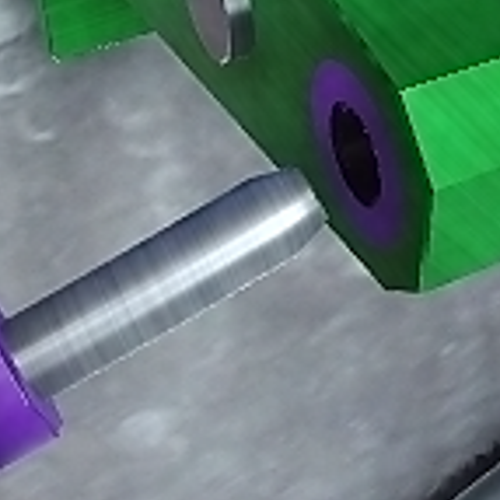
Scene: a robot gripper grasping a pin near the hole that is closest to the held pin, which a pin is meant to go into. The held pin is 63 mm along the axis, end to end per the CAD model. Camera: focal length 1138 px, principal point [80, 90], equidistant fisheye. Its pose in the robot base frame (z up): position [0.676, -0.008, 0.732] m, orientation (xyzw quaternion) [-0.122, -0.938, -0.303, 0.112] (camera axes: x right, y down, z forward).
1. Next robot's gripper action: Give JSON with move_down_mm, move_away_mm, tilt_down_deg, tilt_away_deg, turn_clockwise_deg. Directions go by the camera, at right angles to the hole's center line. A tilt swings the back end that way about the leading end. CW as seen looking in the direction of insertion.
{"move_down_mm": -2.0, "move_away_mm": 2.9, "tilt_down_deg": -12, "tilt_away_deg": -8, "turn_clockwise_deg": 0}
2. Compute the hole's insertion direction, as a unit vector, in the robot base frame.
[-1.00, 0.00, 0.01]
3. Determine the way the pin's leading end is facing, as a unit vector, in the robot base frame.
[-0.97, -0.25, -0.04]
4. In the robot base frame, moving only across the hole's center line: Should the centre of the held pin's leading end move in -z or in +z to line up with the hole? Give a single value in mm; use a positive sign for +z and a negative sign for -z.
-3.5
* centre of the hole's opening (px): [355, 154]
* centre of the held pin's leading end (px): [311, 194]
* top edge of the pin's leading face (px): [291, 161]
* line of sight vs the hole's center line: 70.4°
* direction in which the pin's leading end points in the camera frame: [0.86, -0.50, 0.02]
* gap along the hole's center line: 6.1 mm
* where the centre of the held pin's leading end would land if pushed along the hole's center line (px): [373, 172]
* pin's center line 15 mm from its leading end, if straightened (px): [149, 248]
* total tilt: 14.6°
